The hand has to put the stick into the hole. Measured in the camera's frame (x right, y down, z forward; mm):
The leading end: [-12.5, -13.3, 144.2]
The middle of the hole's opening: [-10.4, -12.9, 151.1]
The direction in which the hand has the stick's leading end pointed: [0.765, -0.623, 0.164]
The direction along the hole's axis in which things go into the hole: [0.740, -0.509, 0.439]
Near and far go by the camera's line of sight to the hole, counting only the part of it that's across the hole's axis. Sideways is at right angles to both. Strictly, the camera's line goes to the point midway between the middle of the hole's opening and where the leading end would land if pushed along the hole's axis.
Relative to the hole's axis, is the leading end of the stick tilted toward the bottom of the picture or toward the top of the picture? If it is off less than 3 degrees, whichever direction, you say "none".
up

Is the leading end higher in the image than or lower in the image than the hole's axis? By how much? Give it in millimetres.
higher, 2.2 mm

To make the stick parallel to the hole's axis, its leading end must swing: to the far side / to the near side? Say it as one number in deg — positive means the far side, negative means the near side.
+16

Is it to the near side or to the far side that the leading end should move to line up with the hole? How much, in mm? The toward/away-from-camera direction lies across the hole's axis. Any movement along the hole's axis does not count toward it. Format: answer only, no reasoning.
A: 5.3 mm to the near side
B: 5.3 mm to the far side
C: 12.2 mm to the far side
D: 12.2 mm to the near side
B
